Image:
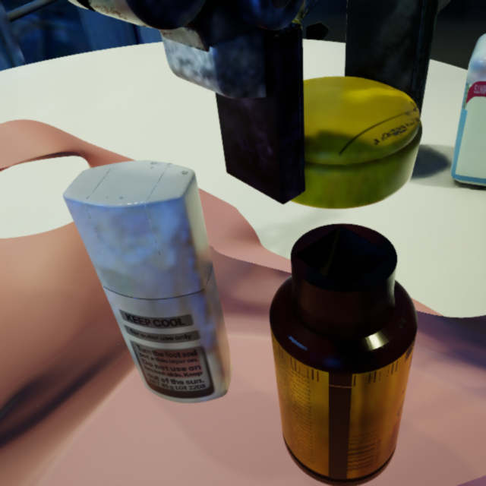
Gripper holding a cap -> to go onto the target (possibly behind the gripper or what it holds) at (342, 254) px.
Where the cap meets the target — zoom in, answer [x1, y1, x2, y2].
[180, 30, 460, 310]
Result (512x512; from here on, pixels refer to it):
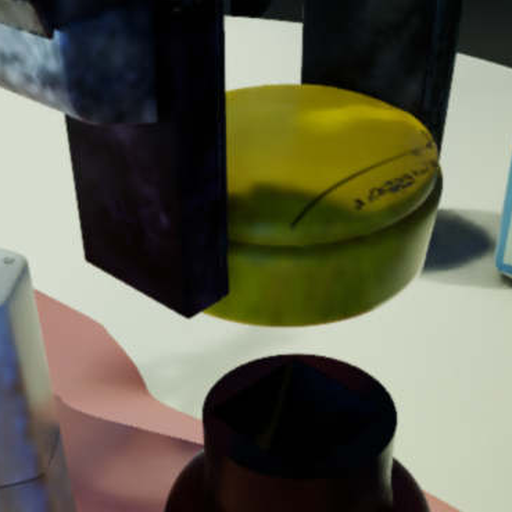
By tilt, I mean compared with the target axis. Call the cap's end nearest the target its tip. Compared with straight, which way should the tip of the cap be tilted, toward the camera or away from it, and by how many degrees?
Toward the camera, 3.5°
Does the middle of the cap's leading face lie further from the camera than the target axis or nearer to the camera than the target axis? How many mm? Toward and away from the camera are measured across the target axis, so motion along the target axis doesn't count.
0 mm
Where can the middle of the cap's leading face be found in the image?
(279, 239)
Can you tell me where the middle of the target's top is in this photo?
(297, 411)
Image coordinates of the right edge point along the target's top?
(397, 413)
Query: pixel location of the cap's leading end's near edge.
(276, 327)
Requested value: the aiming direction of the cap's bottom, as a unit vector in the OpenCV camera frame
[0.08, 0.73, 0.68]
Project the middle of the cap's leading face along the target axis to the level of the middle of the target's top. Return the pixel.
(278, 410)
